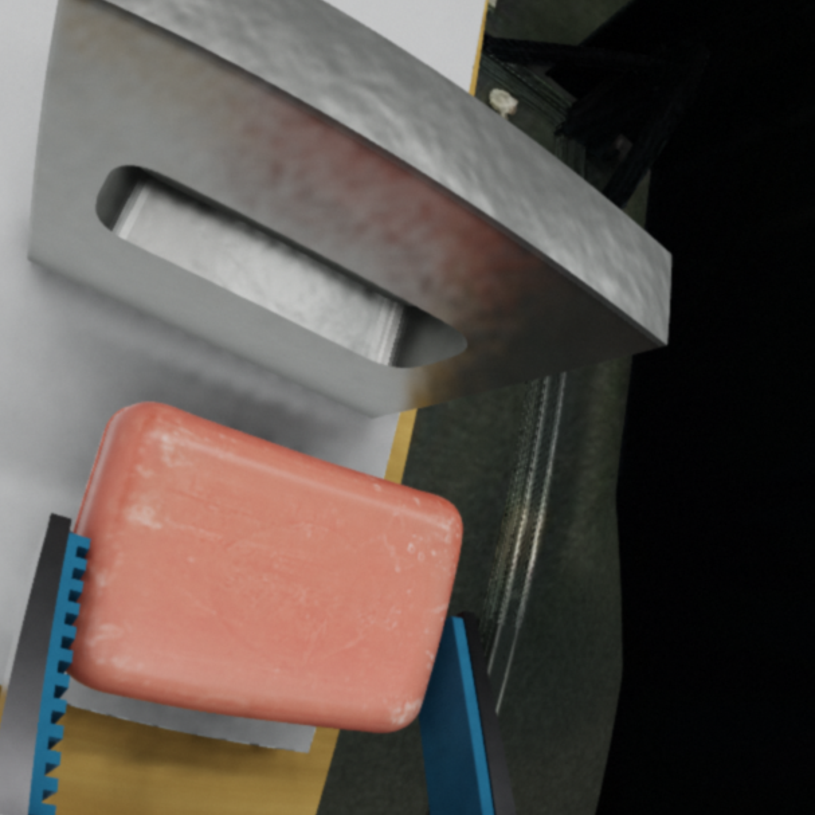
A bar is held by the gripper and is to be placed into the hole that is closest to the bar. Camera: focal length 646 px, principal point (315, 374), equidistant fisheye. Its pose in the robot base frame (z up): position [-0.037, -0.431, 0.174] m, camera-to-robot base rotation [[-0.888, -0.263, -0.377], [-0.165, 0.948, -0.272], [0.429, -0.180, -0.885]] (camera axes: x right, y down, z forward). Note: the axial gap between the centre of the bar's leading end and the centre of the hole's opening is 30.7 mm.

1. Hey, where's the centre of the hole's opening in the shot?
(281, 279)
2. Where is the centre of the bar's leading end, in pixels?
(299, 454)
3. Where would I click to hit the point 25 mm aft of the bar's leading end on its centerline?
(269, 572)
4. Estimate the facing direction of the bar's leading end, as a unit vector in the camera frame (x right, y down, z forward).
[0.24, -0.93, 0.29]
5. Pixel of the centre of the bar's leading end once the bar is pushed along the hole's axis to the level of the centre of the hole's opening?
(340, 325)
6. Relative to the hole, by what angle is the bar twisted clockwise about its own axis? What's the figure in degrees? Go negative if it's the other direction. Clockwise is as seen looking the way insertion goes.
2
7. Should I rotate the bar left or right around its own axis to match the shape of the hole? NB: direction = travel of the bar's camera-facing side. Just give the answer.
left
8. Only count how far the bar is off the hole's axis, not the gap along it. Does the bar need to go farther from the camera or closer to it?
Closer to the camera, by 11.9 mm.
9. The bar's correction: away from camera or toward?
Toward the camera.
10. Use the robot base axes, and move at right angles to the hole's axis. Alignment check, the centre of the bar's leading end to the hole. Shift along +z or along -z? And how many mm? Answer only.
+z, 6.6 mm
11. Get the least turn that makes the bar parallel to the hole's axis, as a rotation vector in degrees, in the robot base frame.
[1, 0, -4]
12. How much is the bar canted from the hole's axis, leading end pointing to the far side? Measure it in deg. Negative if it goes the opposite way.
-2
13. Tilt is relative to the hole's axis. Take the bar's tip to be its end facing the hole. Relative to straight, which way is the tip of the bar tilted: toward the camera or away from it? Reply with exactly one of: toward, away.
toward
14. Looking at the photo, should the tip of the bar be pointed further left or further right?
It should be pointed further right.
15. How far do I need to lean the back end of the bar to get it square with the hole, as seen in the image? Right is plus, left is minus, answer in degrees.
-4°
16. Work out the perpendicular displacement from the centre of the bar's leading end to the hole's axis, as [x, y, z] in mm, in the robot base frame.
[17.9, -2.6, 6.6]
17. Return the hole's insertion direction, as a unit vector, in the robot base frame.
[-0.15, -0.99, 0.00]
